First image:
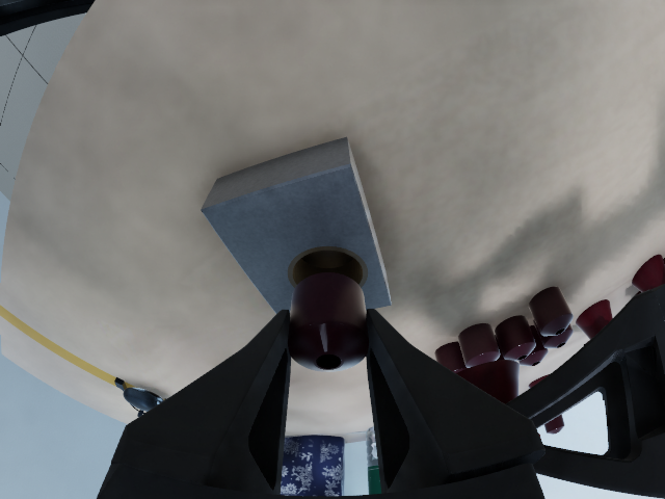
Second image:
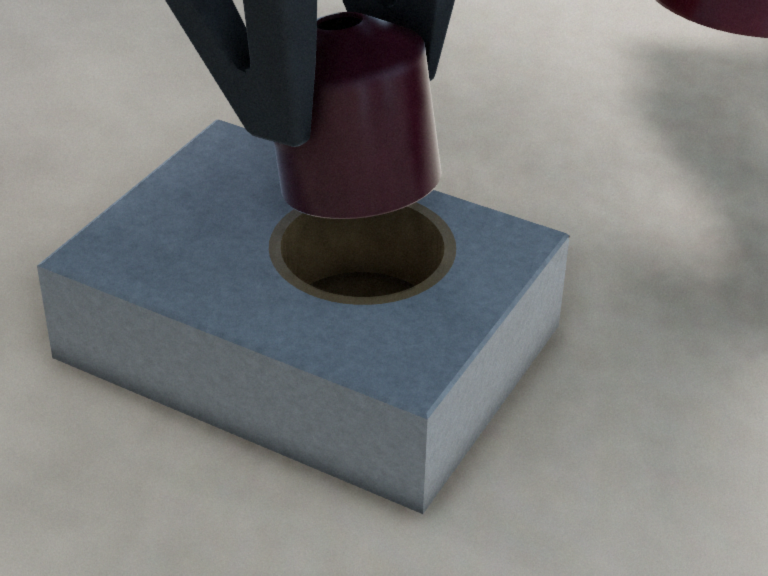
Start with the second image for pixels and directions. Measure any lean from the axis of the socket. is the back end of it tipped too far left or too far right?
left

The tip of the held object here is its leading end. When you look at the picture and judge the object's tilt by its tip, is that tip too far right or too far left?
The tip is too far right.

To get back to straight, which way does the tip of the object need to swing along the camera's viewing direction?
Away from the camera
